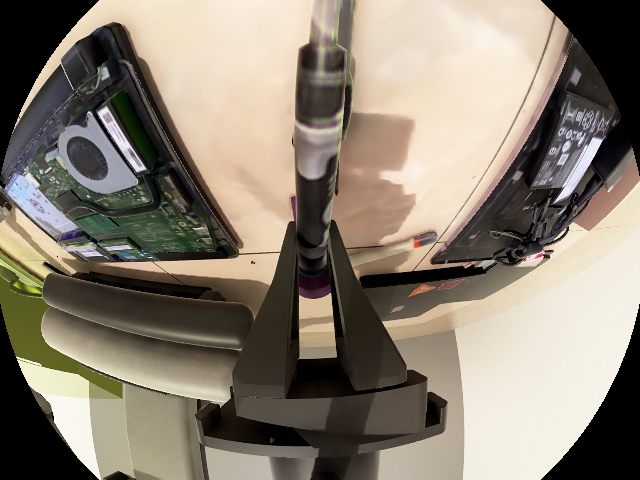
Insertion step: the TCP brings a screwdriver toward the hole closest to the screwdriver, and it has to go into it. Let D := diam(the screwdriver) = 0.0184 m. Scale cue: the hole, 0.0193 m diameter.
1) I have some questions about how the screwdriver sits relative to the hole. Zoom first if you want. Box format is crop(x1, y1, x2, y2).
crop(270, 170, 380, 280)
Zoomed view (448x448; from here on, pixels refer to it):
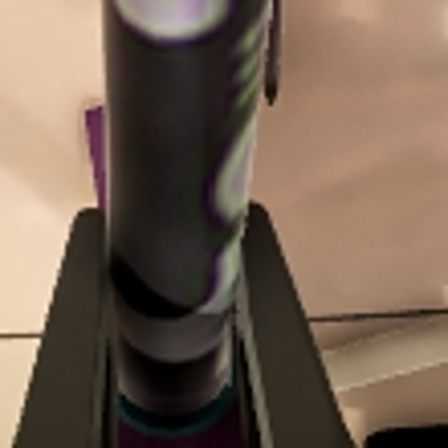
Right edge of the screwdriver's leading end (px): (229, 358)
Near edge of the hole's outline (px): (178, 429)

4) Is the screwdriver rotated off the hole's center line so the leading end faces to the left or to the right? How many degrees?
4° left
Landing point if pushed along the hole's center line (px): (172, 372)
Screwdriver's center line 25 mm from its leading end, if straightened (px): (160, 283)
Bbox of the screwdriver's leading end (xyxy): [112, 312, 229, 418]
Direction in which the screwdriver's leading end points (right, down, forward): [-0.05, 0.51, 0.86]
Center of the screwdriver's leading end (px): (171, 364)
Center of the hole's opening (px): (170, 372)
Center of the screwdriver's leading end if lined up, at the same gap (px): (169, 364)
